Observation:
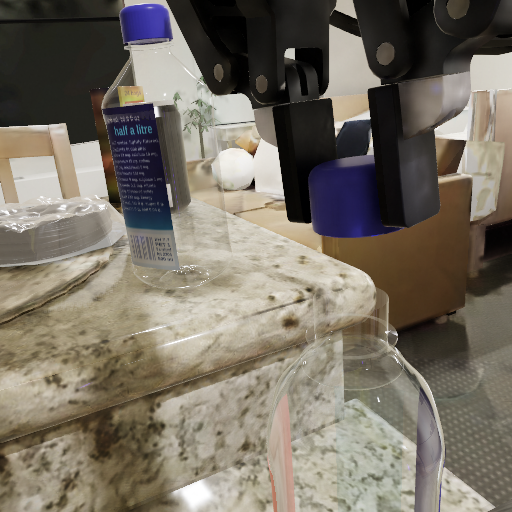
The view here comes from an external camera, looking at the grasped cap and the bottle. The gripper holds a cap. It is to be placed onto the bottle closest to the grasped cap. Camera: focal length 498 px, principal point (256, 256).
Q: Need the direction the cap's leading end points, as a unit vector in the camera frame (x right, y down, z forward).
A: [0.14, 0.95, 0.29]
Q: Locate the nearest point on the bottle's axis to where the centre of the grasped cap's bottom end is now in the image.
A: (348, 221)
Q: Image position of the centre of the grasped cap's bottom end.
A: (362, 224)
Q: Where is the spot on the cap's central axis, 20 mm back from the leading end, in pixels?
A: (356, 160)
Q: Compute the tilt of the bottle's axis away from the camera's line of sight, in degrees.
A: 66°
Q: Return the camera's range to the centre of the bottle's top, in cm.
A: 17.4 cm
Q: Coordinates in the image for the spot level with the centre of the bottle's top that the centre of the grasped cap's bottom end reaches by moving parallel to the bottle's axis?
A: (363, 302)
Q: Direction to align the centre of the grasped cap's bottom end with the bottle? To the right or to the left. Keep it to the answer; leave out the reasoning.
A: left
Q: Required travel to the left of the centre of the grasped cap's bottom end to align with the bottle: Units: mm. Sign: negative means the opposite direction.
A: +4
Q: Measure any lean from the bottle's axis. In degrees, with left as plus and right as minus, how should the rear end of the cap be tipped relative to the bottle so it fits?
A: -4°
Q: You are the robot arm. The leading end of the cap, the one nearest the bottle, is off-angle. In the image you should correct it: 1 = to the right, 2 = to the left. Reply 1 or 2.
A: 2
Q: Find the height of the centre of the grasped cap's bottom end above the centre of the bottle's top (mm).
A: 27 mm
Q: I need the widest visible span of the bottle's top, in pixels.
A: 74 px
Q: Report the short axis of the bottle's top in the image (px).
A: 30 px
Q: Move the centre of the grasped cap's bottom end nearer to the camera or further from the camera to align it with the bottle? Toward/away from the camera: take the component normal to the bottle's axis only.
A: further
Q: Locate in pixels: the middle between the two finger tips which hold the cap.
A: (360, 219)
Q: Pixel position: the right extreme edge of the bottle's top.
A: (388, 297)
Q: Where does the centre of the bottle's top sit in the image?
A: (350, 297)
